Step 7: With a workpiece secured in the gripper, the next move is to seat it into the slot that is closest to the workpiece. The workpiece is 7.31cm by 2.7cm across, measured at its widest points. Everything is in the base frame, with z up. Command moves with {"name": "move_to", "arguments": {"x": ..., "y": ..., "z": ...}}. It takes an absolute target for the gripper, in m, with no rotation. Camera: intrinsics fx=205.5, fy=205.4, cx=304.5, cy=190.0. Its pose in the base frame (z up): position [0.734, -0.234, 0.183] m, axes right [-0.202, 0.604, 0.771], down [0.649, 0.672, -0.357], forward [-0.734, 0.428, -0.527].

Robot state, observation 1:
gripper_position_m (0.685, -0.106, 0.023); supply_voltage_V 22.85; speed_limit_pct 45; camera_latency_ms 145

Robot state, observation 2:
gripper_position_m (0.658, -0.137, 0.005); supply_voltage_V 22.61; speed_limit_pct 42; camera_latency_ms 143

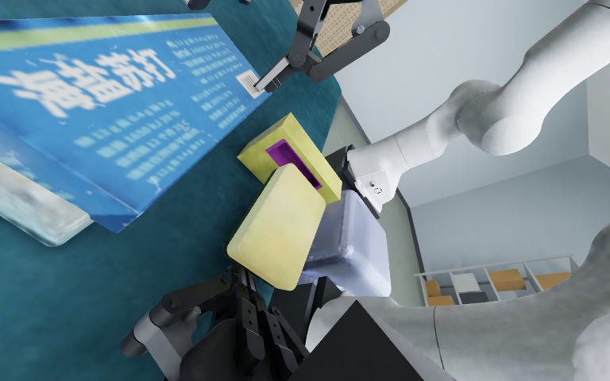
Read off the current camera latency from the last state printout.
143 ms
